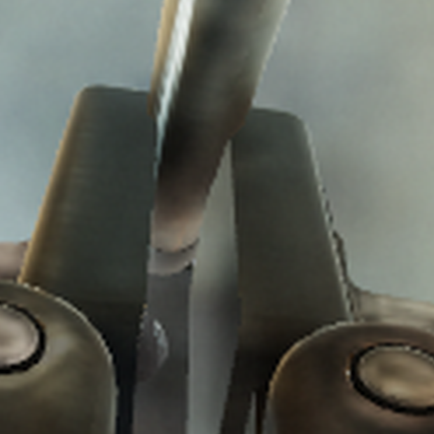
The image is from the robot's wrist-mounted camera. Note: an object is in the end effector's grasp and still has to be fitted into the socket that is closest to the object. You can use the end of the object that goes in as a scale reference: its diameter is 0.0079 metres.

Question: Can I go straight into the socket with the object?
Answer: No. Swing the object's back end 4° left and 18° away from the camera, pivoting on its leading end. Move the object 5 mm left and 3 mm towards the camera. Then push it straight in.
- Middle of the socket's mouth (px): [122, 346]
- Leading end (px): [161, 242]
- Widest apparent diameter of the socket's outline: 89 px
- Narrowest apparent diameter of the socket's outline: 76 px
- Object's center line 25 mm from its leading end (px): [181, 165]
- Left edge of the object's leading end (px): [124, 244]
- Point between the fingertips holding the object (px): [178, 192]
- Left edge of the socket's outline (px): [78, 349]
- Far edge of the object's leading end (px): [158, 207]
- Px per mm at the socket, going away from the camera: 7.2
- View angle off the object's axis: 16°
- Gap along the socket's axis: 19 mm
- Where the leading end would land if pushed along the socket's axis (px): [166, 324]
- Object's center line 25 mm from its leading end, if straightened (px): [153, 93]
